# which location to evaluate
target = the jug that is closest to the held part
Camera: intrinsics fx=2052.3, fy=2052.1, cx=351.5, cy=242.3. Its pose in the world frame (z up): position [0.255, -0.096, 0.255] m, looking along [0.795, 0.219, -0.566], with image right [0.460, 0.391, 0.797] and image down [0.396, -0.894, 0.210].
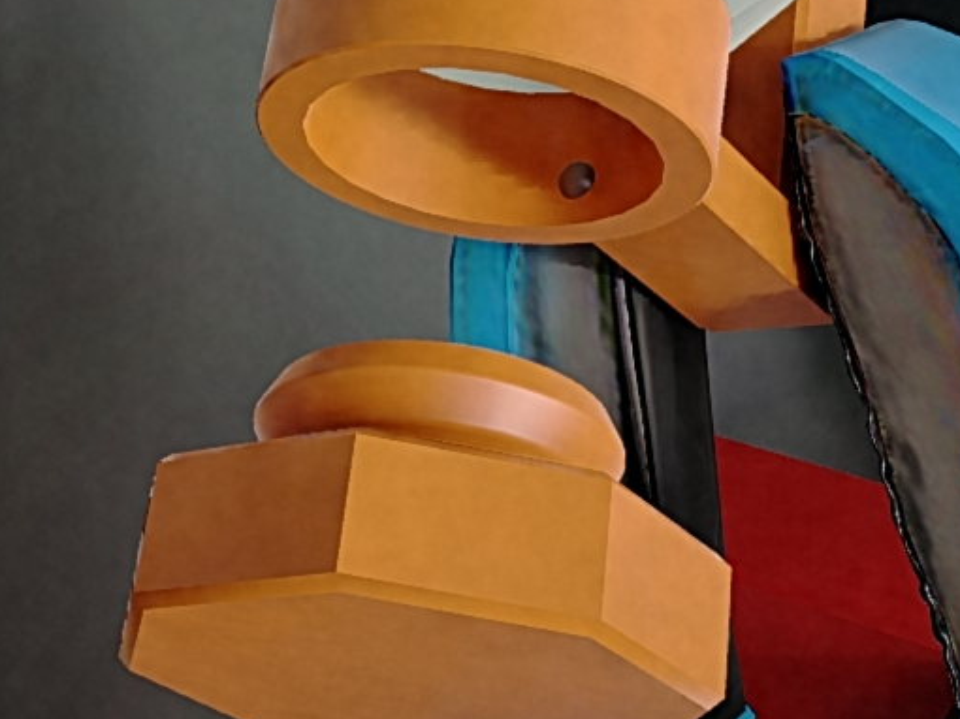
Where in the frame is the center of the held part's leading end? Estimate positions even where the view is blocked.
(442, 412)

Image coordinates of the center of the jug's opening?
(482, 153)

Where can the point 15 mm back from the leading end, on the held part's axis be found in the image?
(420, 588)

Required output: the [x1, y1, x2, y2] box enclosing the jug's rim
[304, 69, 663, 226]

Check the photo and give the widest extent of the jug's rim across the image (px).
363

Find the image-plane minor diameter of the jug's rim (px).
150

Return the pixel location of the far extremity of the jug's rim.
(471, 222)

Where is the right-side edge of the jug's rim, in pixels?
(663, 180)

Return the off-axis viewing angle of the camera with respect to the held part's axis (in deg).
67

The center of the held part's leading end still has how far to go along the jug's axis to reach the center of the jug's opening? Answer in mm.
24 mm

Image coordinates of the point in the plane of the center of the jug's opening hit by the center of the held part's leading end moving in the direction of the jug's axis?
(483, 143)

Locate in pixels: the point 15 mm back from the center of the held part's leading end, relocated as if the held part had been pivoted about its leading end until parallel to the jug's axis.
(414, 592)

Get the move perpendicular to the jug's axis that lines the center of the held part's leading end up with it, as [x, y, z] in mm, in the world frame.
[1.8, -0.2, -0.9]

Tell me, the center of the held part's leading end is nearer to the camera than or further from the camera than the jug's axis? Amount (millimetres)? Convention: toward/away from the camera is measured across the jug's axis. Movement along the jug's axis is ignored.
2 mm nearer

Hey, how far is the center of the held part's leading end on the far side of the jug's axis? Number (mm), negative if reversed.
-2

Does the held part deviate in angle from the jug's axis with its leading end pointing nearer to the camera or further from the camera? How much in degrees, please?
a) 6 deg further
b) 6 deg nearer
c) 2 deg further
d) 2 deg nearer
a

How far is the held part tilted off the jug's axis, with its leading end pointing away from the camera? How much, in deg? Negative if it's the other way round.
6

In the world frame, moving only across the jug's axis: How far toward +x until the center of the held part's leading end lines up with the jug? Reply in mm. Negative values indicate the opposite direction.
2

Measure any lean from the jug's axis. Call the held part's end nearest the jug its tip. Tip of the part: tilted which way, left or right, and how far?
2° to the left

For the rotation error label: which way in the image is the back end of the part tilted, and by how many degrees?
Right, 2°

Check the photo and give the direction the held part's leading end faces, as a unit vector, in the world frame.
[0.07, 0.94, -0.34]
